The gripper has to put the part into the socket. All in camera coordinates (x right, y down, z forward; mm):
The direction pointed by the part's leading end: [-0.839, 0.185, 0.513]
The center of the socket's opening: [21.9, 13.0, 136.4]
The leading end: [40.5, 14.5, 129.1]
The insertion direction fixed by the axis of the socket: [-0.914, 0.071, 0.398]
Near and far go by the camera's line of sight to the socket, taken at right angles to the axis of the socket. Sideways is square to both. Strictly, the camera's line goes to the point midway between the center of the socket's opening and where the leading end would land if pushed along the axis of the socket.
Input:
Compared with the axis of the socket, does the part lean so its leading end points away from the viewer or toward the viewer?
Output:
away

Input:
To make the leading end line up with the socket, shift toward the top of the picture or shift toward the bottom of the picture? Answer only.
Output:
up

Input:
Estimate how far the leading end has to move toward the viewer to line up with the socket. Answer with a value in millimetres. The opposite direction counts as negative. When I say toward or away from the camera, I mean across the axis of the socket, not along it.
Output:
+0.9

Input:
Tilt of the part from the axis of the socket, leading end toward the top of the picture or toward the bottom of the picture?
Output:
down
